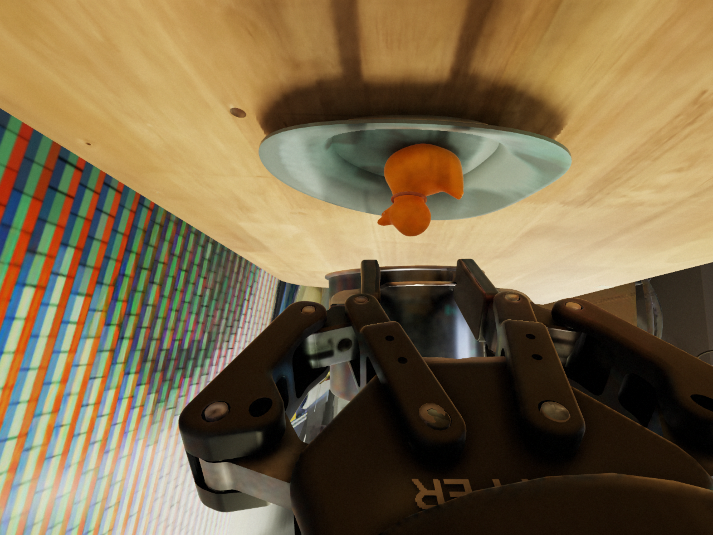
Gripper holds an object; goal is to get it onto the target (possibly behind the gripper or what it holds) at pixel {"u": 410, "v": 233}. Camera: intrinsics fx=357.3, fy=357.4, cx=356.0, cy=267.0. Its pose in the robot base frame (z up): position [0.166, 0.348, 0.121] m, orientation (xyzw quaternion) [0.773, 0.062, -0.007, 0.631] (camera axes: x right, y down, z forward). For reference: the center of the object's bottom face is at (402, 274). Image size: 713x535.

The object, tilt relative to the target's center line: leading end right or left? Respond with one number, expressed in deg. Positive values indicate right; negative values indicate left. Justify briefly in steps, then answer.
Leading end at (402, 274)
30 mm back along its center line: (403, 323)
If it were straight, that would be at (399, 323)
The difference has a component of 4.7 px right
At about 1.67 px/mm, that's 4.7 / 1.67 = 2.8 mm
Its back end leans asin(2.8 / 30) = 5° that way, so its leading end points left
=> -5
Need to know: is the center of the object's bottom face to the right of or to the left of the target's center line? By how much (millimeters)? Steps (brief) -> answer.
Leading end at (402, 274), target at (410, 233)
Gap along the axis ≈ 23.0 mm
Pushed straight on, it lands at (404, 238)
Its miss has a component of 5.3 px left
Scale that way ≈ 1.64 px/mm
Offset = 5.3 / 1.64 = 3.2 mm
=> Left, 3.2 mm
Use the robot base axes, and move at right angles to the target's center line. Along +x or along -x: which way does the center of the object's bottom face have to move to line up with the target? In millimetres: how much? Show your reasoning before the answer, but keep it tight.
Move right ≈ 3.2 mm, along [0.98, 0.21, 0.00]
Move to the far side ≈ -11.3 mm, along [0.21, -0.98, 0.00]
x: 3.2 × 0.98 + -11.3 × 0.21 = 0.8 mm
=> +x, 0.8 mm
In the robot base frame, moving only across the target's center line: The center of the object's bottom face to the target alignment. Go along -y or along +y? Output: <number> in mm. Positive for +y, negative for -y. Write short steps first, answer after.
Move right ≈ 3.2 mm, along [0.98, 0.21, 0.00]
Move to the far side ≈ -11.3 mm, along [0.21, -0.98, 0.00]
y: 3.2 × 0.21 + -11.3 × -0.98 = 11.7 mm
=> 11.7
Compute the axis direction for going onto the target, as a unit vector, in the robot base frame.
[0.00, 0.00, -1.00]
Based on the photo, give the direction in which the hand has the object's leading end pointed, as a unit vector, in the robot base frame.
[-0.11, 0.07, -0.99]
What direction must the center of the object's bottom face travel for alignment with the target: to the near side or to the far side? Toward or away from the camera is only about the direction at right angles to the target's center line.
Near side
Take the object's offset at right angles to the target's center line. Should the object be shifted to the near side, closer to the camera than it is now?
Yes
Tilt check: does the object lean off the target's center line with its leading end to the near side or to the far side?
Near side
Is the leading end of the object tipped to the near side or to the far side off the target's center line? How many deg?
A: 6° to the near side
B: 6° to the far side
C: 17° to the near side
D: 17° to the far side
A
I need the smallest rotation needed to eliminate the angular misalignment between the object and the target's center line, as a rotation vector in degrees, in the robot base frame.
[-4, -6, 0]
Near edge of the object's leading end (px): (403, 264)
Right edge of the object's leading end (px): (483, 272)
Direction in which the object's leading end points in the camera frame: [-0.02, -0.99, 0.12]
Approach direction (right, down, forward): [0.09, -0.98, 0.20]
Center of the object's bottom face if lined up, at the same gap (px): (408, 271)
